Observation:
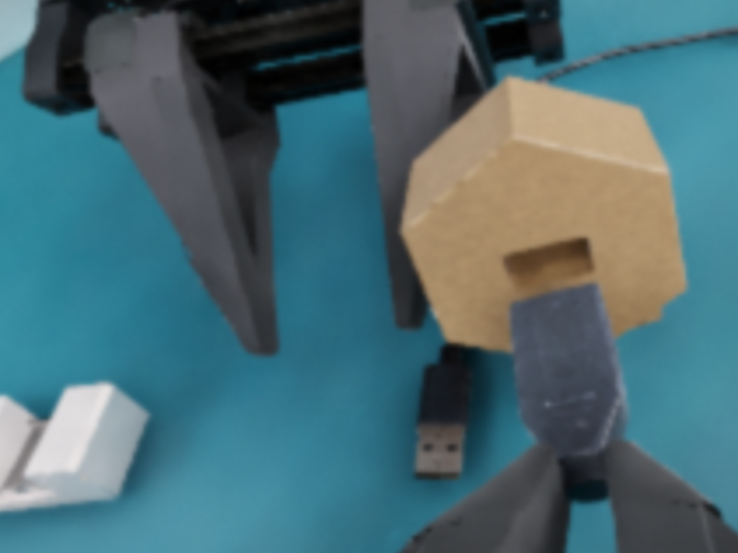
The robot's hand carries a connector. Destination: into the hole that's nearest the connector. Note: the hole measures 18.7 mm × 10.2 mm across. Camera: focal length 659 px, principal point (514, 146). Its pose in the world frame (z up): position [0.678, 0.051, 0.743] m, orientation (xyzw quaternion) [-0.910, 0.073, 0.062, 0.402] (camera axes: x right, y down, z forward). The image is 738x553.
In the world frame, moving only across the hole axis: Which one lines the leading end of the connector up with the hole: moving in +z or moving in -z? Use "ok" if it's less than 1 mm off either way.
-z

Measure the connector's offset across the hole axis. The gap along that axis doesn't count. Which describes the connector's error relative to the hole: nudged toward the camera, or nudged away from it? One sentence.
It's nudged toward the camera.

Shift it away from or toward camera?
Away

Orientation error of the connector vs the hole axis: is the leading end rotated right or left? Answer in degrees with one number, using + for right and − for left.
-1

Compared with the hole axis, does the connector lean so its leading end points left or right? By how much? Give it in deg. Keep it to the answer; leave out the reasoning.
1° left

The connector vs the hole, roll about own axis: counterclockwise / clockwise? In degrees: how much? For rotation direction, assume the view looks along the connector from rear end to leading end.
1° counterclockwise

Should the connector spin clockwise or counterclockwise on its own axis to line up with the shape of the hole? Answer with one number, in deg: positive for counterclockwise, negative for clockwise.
-1

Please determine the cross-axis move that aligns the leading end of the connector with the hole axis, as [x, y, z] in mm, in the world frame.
[-0.5, -0.6, -2.7]

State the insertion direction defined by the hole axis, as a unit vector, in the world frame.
[0.00, 0.98, -0.22]

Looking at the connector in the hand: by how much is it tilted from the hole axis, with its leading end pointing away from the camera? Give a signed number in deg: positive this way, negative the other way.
-9

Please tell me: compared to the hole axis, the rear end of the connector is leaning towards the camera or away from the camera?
away

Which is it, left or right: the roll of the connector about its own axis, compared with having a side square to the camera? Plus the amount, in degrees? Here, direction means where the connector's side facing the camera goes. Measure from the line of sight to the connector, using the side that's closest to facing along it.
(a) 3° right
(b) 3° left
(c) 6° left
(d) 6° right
c
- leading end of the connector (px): (557, 304)
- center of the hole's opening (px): (549, 263)
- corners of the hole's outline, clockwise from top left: (501, 255), (588, 235), (597, 272), (512, 290)
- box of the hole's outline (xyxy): [501, 235, 597, 290]
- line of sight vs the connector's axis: 53°
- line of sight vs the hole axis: 40°
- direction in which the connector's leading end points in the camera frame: [-0.09, -0.62, 0.78]
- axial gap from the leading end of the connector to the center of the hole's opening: 15.2 mm
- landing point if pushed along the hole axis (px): (549, 253)
